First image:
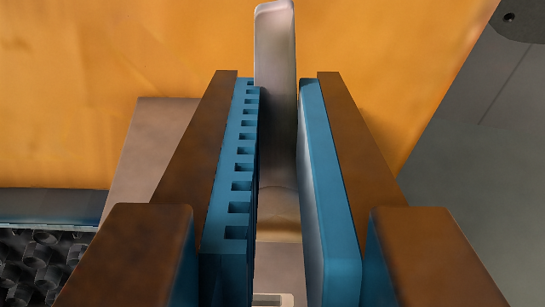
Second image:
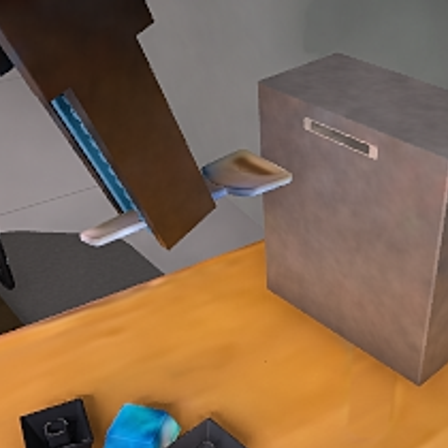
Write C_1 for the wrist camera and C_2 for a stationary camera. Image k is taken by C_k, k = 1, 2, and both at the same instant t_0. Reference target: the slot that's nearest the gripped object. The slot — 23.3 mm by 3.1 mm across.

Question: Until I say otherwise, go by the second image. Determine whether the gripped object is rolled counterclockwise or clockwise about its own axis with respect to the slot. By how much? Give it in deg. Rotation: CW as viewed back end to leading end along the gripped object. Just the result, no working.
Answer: 0 degrees
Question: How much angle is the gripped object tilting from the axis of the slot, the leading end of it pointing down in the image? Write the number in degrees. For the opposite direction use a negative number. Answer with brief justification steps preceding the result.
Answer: Leading end at (269, 162)
50 mm back along its center line: (119, 224)
If it were straight, that would be at (119, 230)
The difference has a component of 5.2 px up in the image
At about 4.18 px/mm, that's 5.2 / 4.18 = 1.2 mm
Its back end leans asin(1.2 / 50) = 1° that way, so its leading end points down in the image
Answer: +1
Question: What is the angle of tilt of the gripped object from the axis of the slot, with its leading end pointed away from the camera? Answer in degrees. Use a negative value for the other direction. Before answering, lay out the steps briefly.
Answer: Leading end at (269, 162)
50 mm back along its center line: (119, 224)
If it were straight, that would be at (119, 230)
The difference has a component of 2.8 px closer to the camera
At about 1.62 px/mm, that's 2.8 / 1.62 = 1.7 mm
Its back end leans asin(1.7 / 50) = 2° that way, so its leading end points farther from the camera
Answer: +2
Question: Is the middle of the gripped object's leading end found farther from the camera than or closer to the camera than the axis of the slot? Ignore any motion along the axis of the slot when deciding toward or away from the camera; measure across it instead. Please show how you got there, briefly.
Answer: The second image: leading end at (269, 162), slot at (339, 137)
The first image: leading end at (277, 240), slot at (234, 299)
Let g be the gap along the axis, d the offset away from the second image's camera, and s the offset downward in the second image
s ≈ -1.8 mm
In the second image it looks 21.1 mm out along the axis: 0.74 g + 0.67 d = 21.1
In the first image it looks 10.6 mm across the axis (right is positive): 0.89 d - 0.46 s = 10.6
Solving: g = 18.6 mm, d = 11.0 mm
Answer: farther
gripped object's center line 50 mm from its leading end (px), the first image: (278, 60)
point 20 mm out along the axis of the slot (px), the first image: (230, 254)
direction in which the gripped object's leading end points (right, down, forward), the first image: [0.00, 0.66, 0.75]
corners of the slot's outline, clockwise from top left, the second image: (310, 120), (370, 145), (369, 155), (310, 130)
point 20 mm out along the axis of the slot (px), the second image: (289, 160)
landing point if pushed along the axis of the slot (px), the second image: (314, 142)
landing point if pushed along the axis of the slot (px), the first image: (275, 282)
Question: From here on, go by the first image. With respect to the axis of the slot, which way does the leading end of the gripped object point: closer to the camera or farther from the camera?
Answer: farther
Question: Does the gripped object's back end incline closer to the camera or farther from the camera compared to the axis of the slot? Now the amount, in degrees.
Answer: closer, 2 degrees
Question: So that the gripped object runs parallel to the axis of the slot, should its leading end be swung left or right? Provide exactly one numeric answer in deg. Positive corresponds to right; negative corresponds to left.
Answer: -1
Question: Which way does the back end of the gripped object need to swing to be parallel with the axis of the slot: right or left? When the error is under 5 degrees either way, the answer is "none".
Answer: none
